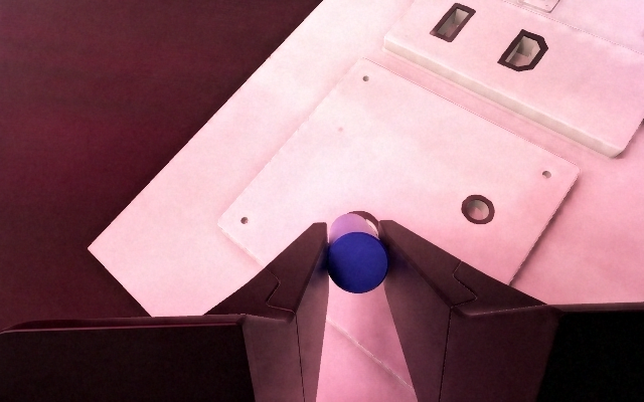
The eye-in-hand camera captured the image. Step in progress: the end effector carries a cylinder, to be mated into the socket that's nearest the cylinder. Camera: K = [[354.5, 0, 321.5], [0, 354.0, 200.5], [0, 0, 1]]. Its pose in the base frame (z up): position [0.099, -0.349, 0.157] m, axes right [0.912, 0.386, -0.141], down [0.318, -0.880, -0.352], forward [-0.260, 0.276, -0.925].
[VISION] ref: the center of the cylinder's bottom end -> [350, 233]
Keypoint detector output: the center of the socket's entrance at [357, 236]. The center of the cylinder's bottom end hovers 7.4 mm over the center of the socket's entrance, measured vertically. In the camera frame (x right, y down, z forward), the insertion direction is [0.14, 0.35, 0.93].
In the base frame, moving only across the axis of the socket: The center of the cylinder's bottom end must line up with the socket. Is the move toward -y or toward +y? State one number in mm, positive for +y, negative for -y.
2

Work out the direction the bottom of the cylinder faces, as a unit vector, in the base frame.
[-0.24, 0.34, -0.91]

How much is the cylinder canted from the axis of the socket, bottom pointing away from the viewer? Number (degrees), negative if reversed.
25

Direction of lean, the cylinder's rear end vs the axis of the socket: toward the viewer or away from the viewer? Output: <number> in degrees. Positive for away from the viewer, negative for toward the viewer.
-25

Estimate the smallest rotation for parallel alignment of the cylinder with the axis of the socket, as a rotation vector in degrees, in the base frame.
[-20, -14, 0]

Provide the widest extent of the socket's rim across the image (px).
42 px

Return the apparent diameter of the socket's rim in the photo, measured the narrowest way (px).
40 px

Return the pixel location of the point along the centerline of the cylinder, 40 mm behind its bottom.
[355, 254]

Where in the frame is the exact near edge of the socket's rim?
[362, 256]

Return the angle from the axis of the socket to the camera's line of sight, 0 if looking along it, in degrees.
15 degrees

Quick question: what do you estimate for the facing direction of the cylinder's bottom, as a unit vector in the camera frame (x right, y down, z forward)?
[0.04, -0.06, 1.00]

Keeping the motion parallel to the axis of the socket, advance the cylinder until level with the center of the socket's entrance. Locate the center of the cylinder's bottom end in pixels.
[351, 238]
